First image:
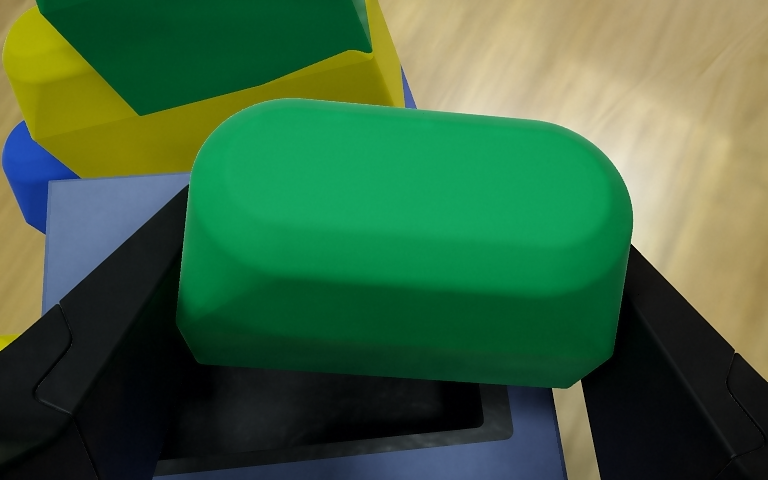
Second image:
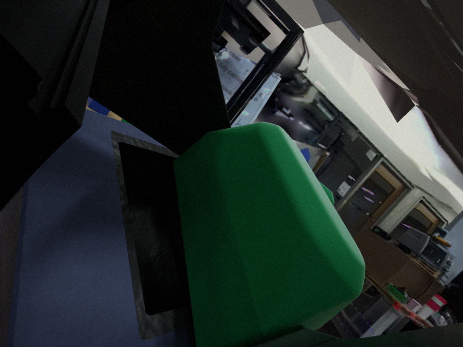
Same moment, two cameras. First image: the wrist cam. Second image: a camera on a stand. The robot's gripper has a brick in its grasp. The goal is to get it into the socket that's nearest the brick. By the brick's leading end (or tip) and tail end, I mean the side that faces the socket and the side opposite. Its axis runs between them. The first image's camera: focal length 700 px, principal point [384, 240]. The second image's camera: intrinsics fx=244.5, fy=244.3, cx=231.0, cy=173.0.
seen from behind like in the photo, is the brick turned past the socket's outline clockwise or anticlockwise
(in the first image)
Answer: clockwise
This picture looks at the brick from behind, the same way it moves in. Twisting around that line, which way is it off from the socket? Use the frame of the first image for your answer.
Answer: Clockwise.
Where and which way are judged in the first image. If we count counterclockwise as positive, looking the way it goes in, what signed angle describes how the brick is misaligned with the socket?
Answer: -9°
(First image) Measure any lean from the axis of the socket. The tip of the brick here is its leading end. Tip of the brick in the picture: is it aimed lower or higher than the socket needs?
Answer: lower
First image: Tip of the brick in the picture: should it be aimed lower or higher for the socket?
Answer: higher
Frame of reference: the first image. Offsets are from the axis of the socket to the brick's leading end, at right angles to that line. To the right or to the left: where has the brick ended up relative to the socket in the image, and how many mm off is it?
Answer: To the right, 16.1 mm
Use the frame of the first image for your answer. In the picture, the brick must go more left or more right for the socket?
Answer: More left
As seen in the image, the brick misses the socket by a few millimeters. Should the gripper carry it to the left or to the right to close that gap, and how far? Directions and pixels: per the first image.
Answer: To the left, 16.1 mm
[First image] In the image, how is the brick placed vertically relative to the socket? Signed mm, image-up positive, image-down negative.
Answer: +10.2 mm
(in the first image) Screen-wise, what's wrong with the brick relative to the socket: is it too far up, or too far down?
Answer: It's too far up on the screen.
